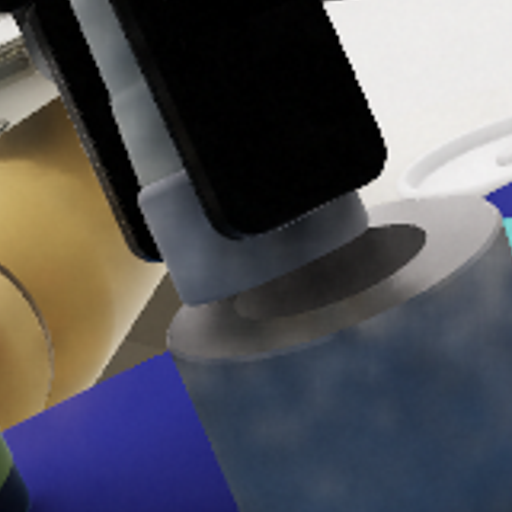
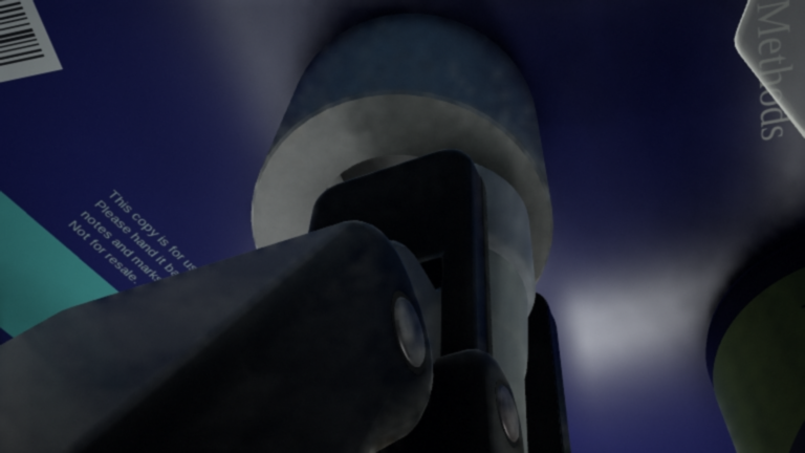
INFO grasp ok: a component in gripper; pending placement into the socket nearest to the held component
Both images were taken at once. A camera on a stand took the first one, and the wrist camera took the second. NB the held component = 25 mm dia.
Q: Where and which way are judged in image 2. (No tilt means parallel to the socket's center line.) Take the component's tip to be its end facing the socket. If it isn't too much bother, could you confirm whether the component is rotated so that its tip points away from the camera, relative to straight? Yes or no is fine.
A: No

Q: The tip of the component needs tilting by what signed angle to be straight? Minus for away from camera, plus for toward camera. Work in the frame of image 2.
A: -9.8°

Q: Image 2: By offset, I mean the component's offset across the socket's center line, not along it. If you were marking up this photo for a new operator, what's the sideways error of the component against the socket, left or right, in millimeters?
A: Right, 5.7 mm

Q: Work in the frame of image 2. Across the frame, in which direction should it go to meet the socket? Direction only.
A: left

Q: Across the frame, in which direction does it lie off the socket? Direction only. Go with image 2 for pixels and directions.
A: right

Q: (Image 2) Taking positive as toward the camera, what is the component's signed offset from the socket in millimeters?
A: +4.3 mm

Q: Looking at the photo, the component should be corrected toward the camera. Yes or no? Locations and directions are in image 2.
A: No

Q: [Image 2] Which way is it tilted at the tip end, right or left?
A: left

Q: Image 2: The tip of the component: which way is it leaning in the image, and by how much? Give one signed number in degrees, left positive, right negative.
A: 1.7°

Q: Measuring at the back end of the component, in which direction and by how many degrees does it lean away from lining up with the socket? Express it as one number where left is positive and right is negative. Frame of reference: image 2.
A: -1.7°
